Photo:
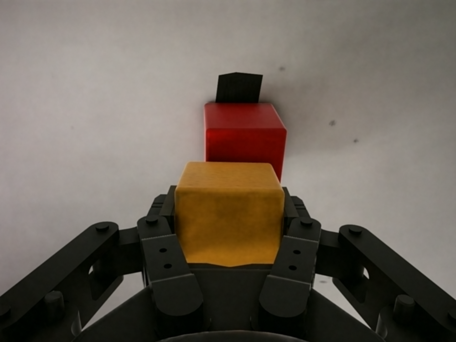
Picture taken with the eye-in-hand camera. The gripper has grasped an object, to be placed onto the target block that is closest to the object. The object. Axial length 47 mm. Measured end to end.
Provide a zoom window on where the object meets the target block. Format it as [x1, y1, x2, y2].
[130, 100, 340, 310]
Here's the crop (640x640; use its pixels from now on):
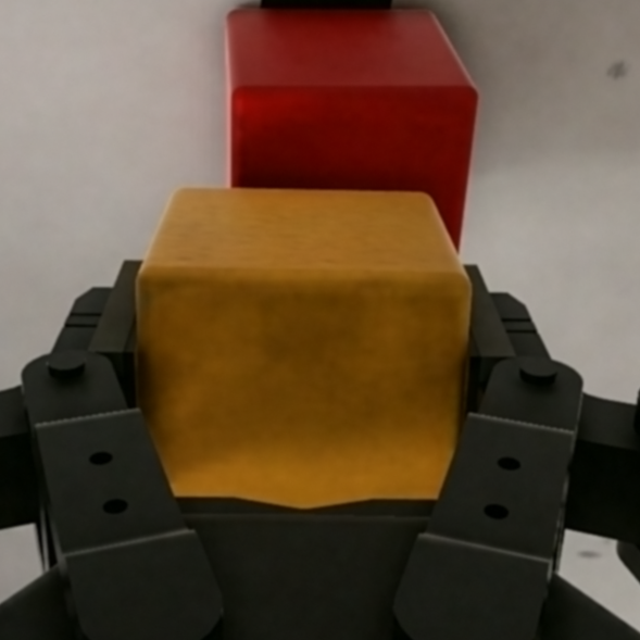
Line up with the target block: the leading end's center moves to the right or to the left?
Right
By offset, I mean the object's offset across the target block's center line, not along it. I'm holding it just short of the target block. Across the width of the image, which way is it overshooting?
To the left.
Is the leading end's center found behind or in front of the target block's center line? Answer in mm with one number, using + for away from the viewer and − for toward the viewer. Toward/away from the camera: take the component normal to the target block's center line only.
10.5
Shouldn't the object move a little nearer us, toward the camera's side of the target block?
Yes
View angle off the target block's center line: 30°
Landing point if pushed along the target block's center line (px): (292, 261)
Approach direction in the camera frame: [-0.08, -0.50, 0.86]
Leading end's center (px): (299, 309)
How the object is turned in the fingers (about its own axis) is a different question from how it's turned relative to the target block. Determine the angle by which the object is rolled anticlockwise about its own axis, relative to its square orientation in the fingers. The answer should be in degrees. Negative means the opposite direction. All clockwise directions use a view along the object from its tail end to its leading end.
0
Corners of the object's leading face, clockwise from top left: (172, 185), (431, 190), (417, 424), (175, 420)
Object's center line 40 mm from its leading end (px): (300, 406)
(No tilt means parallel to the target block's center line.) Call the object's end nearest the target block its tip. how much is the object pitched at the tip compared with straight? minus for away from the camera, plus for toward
-14°
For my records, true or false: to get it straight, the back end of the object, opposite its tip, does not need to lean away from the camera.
False
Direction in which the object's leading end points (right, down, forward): [0.00, -0.28, 0.96]
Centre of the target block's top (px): (350, 203)
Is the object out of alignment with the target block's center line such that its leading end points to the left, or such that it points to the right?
Right
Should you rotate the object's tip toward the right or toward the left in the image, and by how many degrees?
Toward the left, 2°
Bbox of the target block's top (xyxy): [231, 91, 481, 305]
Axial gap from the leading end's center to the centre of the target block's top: 16.7 mm
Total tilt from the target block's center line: 14°
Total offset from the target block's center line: 17.1 mm
